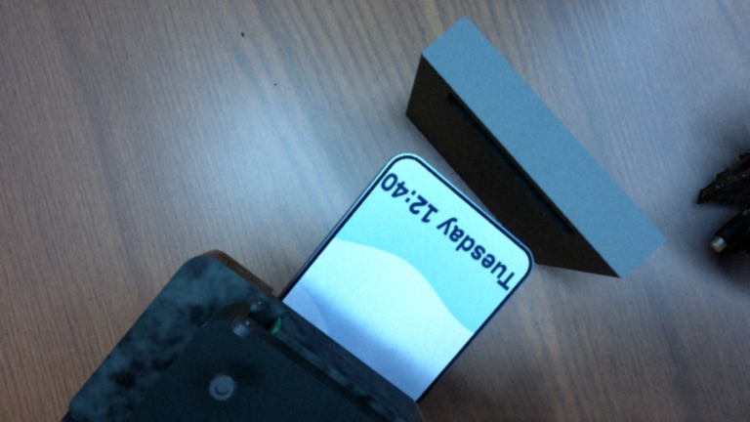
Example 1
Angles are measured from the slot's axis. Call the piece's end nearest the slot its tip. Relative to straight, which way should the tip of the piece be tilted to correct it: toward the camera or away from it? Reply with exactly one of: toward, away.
away

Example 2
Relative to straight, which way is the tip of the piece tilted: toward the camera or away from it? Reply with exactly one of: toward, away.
toward

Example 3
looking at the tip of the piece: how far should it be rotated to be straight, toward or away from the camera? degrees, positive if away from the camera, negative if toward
+7.3°

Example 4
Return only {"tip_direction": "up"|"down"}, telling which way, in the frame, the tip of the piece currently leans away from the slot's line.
{"tip_direction": "up"}

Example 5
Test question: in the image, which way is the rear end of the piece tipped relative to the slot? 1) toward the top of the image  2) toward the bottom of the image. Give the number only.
2

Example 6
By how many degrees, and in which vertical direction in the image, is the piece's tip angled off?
8.9° up

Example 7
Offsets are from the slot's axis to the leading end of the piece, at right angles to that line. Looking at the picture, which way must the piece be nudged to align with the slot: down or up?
Up
